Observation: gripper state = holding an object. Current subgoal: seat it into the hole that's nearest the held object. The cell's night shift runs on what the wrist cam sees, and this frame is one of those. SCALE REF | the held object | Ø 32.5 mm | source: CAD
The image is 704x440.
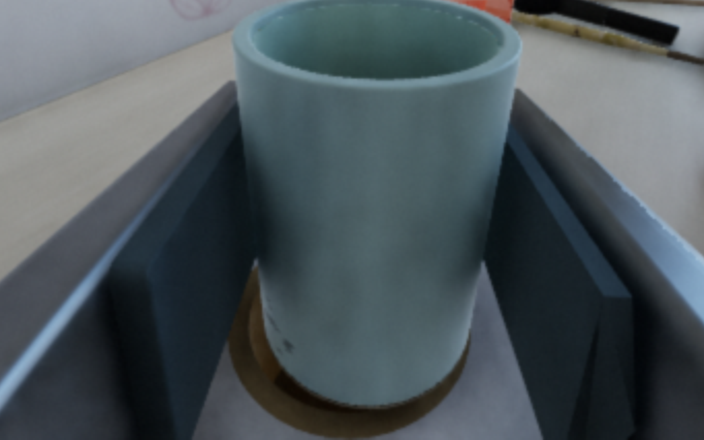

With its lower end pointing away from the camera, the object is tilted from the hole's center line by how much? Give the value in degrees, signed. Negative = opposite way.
0
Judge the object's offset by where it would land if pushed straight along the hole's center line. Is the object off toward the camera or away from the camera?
toward the camera
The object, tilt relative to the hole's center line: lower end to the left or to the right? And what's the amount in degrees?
0°
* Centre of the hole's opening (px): (349, 310)
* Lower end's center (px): (366, 310)
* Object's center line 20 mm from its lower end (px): (369, 214)
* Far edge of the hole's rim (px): (351, 239)
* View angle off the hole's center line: 39°
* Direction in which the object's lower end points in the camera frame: [-0.01, 0.88, 0.47]
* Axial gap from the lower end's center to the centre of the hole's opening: 0.0026 m
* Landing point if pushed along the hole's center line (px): (365, 321)
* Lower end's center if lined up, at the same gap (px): (349, 299)
